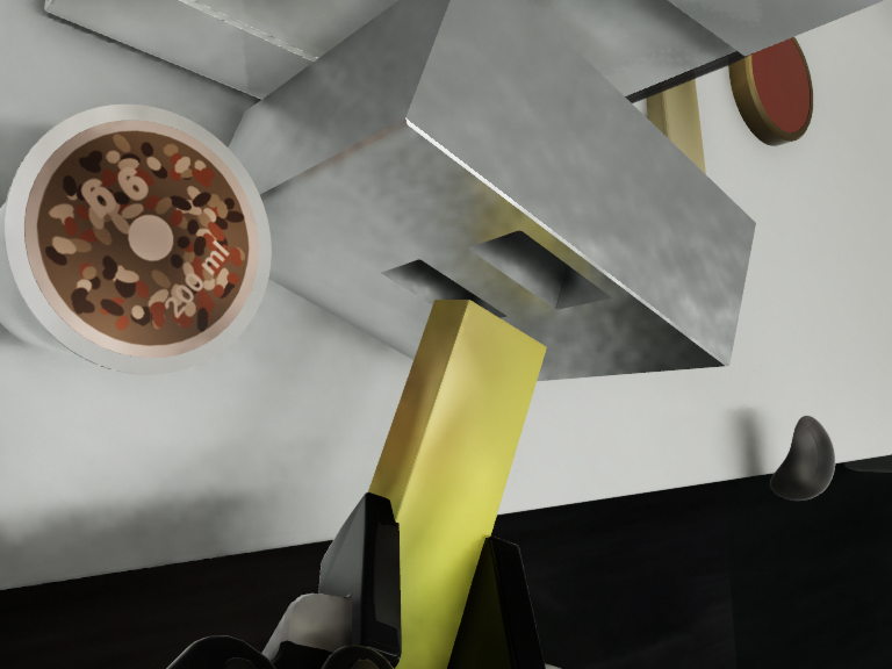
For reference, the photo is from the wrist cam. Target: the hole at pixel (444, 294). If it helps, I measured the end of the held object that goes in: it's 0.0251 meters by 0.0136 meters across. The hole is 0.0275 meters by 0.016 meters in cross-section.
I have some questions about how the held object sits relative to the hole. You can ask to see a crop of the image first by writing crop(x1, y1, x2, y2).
crop(220, 180, 690, 650)
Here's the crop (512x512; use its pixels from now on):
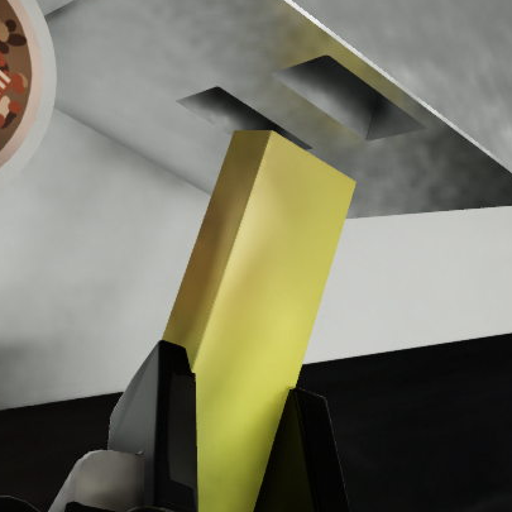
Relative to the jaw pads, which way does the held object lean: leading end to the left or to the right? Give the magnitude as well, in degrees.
0°
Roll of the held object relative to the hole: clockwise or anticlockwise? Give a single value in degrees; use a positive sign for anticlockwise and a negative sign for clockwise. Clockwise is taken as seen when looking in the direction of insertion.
-2
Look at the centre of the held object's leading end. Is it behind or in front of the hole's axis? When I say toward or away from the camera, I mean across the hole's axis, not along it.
in front
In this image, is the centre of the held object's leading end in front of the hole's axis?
yes
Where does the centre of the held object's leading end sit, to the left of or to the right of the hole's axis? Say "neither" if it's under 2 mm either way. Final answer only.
right
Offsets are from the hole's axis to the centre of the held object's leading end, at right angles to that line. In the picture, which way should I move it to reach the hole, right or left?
left
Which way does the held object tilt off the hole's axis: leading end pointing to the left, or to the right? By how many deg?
1° right
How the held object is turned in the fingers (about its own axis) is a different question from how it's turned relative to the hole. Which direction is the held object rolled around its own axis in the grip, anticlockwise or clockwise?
clockwise
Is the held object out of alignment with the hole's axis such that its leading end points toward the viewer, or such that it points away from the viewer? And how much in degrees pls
5° toward
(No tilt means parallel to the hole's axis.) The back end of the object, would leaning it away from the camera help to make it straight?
No
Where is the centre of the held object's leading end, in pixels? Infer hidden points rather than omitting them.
(296, 153)
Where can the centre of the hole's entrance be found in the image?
(244, 124)
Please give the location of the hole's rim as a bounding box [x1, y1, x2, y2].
[172, 86, 315, 158]
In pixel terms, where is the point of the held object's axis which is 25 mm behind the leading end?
(257, 270)
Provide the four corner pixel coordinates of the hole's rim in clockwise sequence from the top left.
(172, 99), (218, 86), (315, 149), (266, 158)
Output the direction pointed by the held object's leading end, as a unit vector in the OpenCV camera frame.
[0.32, -0.91, 0.26]
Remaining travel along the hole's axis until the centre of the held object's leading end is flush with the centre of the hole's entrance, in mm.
5 mm
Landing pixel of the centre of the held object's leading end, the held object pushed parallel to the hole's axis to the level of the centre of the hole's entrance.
(302, 133)
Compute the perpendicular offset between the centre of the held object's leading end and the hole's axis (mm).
13
